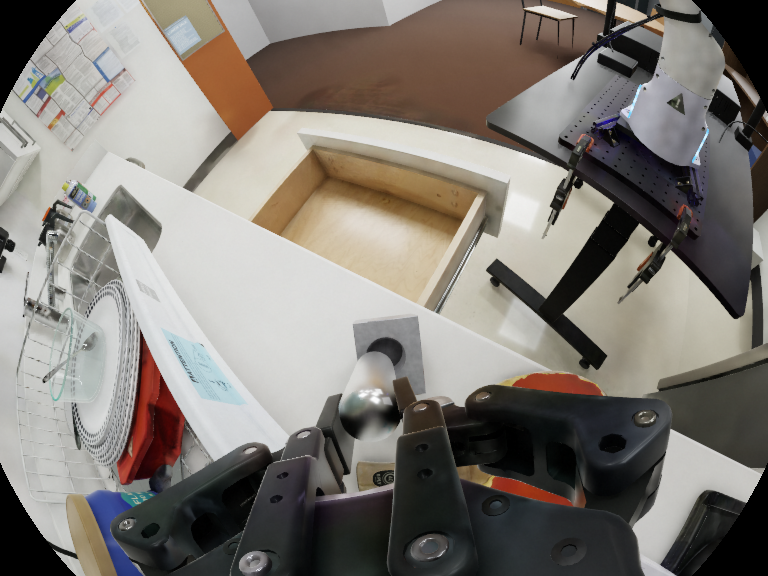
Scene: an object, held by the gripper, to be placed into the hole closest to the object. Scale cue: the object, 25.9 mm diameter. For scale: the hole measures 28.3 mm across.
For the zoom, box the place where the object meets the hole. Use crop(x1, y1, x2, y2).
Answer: crop(310, 300, 420, 410)
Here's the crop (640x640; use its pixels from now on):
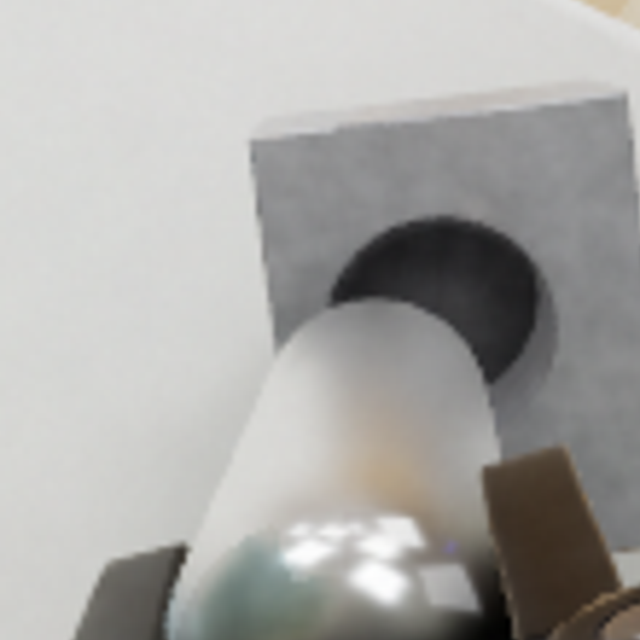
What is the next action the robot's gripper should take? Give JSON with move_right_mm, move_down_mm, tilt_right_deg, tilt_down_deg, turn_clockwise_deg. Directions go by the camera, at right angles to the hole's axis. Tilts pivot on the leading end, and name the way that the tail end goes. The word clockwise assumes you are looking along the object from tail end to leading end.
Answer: {"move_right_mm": 7.8, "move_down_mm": -7.6, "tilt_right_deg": 2, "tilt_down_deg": 1, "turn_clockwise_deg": 0}
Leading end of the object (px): (376, 404)
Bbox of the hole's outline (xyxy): [324, 217, 557, 444]
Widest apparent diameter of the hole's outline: 234 px
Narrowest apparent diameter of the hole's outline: 226 px
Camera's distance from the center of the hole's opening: 20.7 cm
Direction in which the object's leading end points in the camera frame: [-0.01, 0.07, 1.00]
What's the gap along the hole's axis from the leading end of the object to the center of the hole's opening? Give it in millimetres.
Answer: Unclear from nearly end-on: probably 0 to 20 mm. A side view would settle it.
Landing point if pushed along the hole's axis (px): (376, 393)
